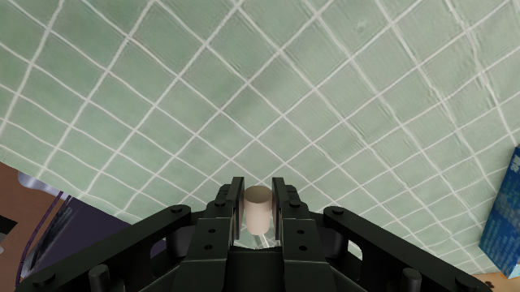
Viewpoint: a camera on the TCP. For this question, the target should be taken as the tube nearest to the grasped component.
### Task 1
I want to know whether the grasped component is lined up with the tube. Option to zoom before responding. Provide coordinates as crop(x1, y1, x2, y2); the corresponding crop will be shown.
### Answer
crop(200, 190, 300, 290)
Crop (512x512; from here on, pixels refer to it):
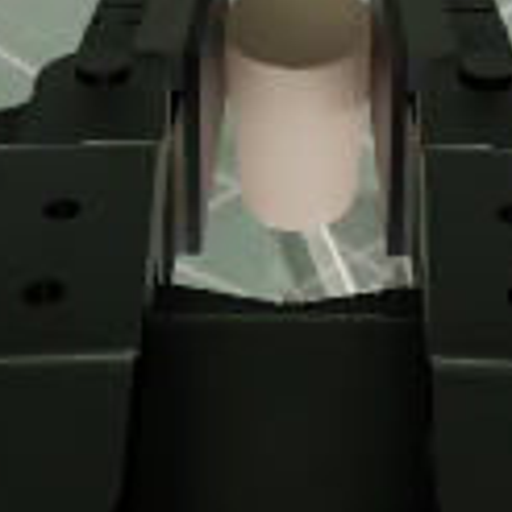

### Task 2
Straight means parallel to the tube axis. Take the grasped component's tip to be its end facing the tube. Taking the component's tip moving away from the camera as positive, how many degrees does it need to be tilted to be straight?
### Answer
7°

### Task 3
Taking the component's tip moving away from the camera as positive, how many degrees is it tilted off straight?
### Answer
-7°

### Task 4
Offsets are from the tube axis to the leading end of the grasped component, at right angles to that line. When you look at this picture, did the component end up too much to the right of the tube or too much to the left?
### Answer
left

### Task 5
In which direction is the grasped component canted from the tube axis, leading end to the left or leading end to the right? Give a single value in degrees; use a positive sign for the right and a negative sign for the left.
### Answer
-16

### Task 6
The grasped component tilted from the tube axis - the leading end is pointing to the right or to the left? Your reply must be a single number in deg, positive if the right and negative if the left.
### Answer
-16

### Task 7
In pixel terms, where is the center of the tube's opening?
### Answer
(334,239)

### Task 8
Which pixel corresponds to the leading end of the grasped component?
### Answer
(297,189)

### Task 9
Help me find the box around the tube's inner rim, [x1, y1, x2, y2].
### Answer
[274, 186, 395, 297]

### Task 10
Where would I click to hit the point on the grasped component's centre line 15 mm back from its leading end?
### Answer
(297,100)

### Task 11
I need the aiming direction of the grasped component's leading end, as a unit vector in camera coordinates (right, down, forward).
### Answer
[-0.01, 0.90, 0.43]

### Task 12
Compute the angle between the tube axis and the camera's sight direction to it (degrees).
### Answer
34°

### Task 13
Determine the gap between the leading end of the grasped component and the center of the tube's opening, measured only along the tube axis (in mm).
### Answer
13.2 mm

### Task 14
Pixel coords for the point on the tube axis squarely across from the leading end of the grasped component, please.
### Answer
(313,184)

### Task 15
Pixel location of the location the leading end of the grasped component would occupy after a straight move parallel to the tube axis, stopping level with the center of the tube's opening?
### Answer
(319,245)

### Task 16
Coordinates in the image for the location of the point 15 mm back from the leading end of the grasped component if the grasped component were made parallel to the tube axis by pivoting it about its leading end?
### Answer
(270,120)
